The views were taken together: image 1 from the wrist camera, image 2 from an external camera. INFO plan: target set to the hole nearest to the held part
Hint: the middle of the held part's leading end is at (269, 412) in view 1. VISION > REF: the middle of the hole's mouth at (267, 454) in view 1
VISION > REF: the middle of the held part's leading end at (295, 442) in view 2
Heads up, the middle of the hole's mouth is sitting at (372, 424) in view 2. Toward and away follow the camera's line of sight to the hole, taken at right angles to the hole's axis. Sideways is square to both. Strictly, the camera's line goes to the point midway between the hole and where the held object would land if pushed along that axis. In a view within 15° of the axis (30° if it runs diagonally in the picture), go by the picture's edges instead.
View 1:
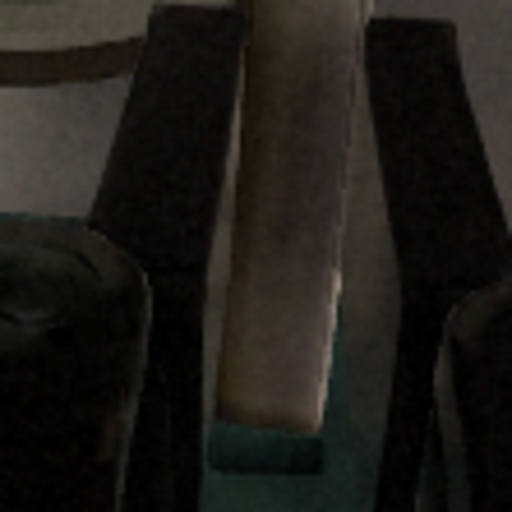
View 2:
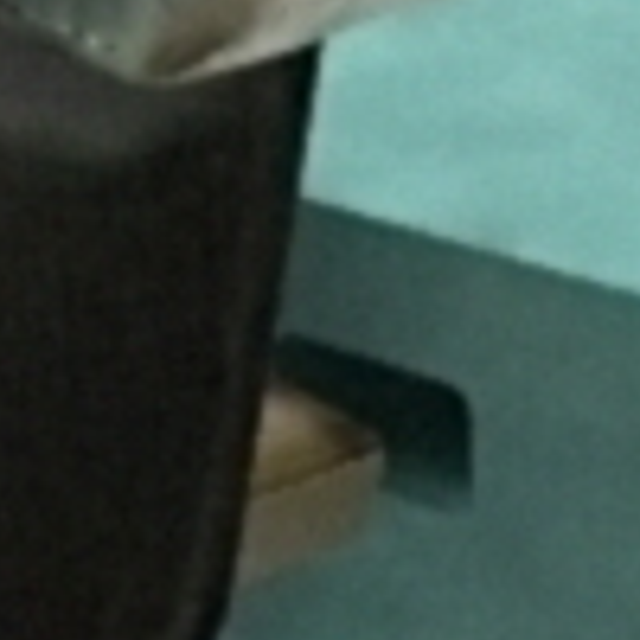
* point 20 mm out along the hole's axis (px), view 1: (285, 254)
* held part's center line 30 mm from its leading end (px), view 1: (298, 113)
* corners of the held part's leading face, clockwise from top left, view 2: (226, 342), (395, 439), (366, 545), (201, 445)
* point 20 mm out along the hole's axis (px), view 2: (50, 619)
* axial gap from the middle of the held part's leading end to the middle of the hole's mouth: 5 mm
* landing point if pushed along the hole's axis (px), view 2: (378, 392)
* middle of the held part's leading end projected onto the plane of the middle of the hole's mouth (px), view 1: (264, 464)

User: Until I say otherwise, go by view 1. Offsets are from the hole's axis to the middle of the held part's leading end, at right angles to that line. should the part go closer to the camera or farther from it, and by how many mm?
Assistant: farther from the camera, 2 mm

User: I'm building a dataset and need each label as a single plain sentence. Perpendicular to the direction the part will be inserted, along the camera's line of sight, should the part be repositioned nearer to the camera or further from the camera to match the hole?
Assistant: It should be repositioned further from the camera.

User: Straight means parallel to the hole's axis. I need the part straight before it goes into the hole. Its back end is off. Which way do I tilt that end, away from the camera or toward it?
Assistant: Away from the camera.

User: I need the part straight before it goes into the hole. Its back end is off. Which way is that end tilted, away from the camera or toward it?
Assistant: Toward the camera.

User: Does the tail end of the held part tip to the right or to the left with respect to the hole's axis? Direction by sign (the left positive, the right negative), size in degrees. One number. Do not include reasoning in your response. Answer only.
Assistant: -1

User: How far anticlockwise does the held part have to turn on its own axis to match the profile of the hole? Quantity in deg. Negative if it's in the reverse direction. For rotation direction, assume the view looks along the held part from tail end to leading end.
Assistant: 11

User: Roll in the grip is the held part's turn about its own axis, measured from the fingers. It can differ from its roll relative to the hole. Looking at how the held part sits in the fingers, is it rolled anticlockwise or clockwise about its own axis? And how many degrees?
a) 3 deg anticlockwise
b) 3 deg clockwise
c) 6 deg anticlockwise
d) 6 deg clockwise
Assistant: d

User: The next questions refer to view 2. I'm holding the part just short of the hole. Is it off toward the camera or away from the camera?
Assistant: It's off toward the camera.

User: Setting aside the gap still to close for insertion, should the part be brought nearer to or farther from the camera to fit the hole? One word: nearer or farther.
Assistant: farther
